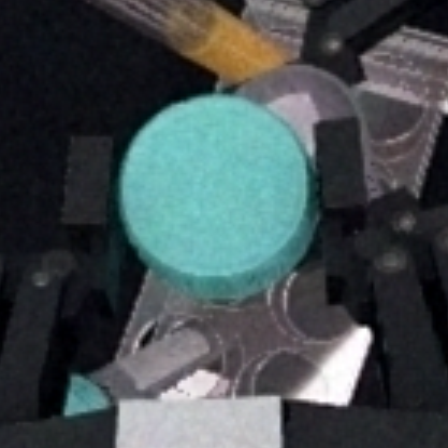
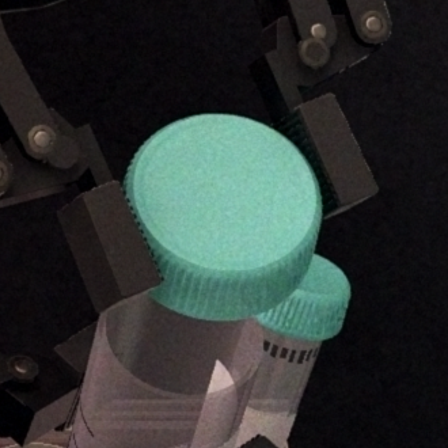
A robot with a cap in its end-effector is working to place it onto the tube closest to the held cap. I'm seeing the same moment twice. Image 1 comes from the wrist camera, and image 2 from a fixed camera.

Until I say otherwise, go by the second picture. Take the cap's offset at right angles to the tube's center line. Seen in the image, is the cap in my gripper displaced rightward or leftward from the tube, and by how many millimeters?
Rightward, 0.9 mm

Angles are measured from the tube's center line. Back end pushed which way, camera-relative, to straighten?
Away from the camera.

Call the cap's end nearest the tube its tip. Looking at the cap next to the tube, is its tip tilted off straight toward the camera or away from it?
Its tip is tilted off away from the camera.

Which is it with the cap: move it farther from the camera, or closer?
Move it closer to the camera, 17.9 mm.

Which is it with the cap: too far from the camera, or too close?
Too far from the camera, 17.9 mm.

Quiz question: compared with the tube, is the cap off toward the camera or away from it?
Away from it
